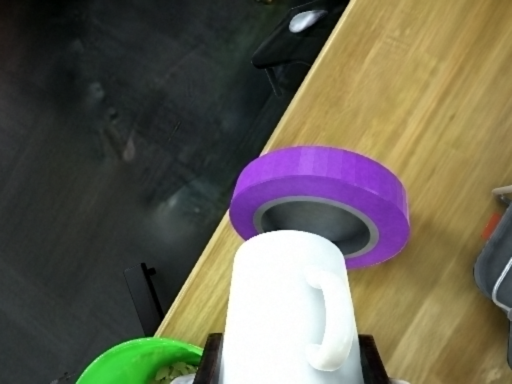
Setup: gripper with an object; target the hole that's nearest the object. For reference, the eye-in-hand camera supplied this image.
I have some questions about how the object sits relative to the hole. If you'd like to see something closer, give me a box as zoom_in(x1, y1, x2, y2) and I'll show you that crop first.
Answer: zoom_in(190, 114, 460, 384)
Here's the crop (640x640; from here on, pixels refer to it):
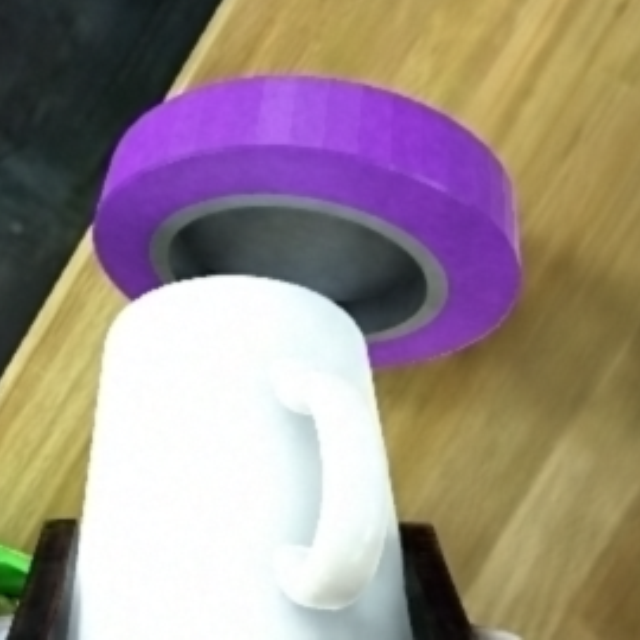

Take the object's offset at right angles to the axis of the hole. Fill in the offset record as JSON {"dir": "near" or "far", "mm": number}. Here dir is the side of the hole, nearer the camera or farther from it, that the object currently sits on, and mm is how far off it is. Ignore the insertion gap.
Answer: {"dir": "far", "mm": 7}

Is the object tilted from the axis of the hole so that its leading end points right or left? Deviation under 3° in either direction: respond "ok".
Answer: Left

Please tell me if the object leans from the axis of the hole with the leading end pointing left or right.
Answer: Left

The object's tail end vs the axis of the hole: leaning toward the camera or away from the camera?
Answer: Toward

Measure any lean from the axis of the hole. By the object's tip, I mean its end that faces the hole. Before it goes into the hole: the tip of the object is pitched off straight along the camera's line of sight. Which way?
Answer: Away from the lens

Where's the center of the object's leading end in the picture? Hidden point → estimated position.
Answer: (234, 335)

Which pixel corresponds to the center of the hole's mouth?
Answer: (293, 279)

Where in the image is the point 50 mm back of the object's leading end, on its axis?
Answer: (240, 531)

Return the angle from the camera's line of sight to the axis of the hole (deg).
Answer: 60°

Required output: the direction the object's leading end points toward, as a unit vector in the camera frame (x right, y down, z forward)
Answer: [0.04, -0.75, 0.66]

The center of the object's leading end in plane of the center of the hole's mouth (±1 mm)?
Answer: No

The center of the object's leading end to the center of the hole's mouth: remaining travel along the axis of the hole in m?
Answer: 0.016 m
